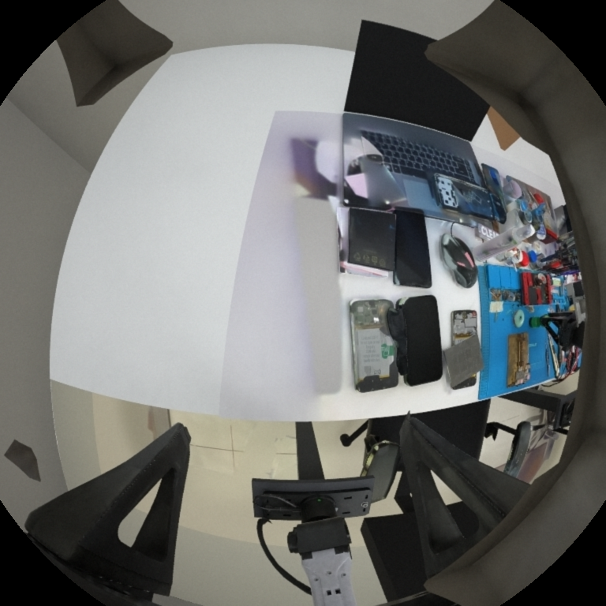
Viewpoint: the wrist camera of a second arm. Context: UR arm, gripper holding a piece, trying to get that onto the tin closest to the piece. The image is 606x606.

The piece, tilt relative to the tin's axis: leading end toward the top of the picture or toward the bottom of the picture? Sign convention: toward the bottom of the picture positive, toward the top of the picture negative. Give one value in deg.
16
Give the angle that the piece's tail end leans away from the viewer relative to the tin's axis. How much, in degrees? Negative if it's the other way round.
-5
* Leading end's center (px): (542, 321)
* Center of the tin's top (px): (538, 322)
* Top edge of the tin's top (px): (537, 316)
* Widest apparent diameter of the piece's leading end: 12 px
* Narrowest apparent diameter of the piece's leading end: 6 px
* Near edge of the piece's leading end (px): (539, 322)
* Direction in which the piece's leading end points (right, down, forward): [0.04, 0.38, 0.92]
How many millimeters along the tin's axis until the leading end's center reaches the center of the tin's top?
Hard to tell at this size: probably 0 to 30 mm. A closer look would settle it.
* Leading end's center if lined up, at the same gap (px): (541, 321)
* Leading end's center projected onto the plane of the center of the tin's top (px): (540, 322)
